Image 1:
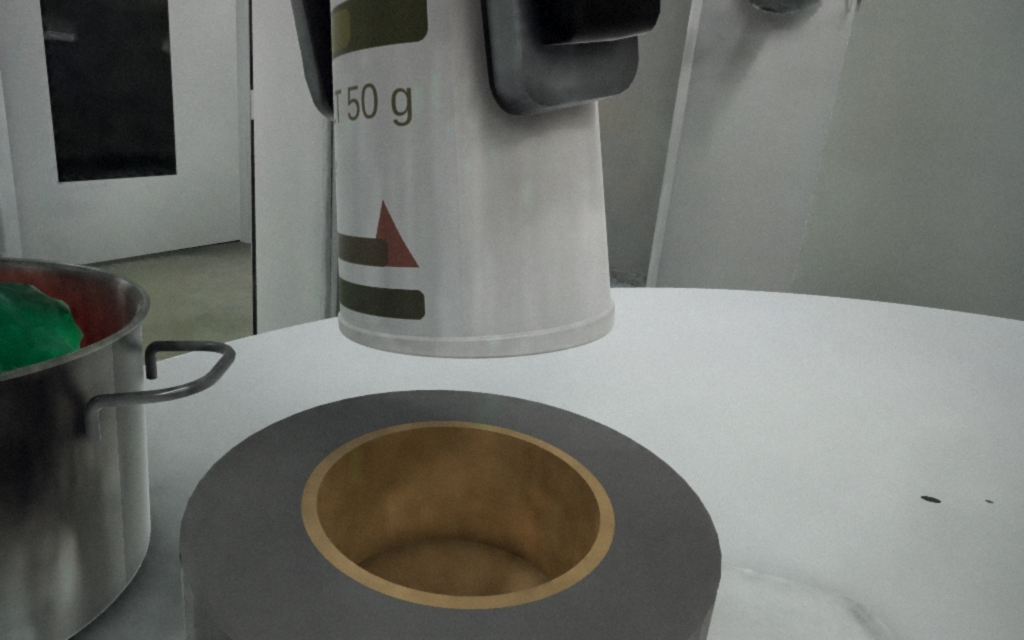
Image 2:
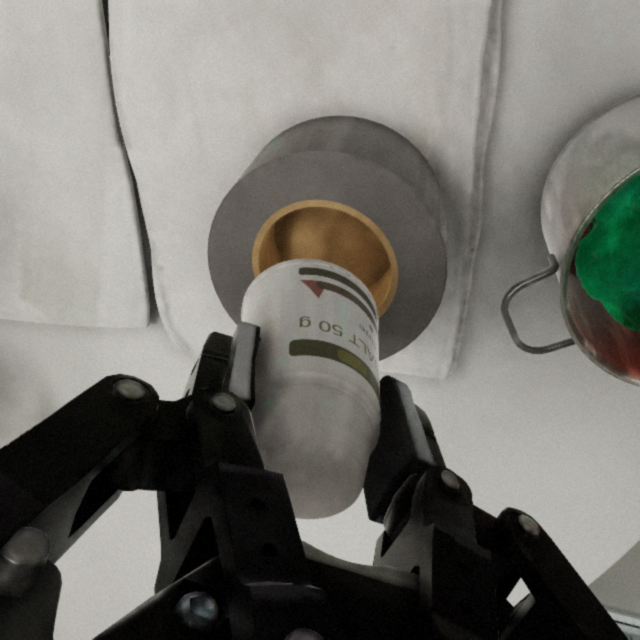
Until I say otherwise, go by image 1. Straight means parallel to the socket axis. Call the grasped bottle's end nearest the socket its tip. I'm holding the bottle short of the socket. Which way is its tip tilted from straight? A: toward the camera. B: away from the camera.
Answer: A
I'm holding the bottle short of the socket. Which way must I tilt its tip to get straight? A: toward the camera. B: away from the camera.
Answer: B
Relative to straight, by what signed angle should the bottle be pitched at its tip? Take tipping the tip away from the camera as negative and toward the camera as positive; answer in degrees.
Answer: -6°
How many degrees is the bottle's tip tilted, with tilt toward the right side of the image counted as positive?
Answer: 6°
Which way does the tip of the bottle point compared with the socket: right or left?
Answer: Right
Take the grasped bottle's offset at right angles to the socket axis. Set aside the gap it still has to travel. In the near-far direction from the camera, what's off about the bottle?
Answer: It's too far from the camera.
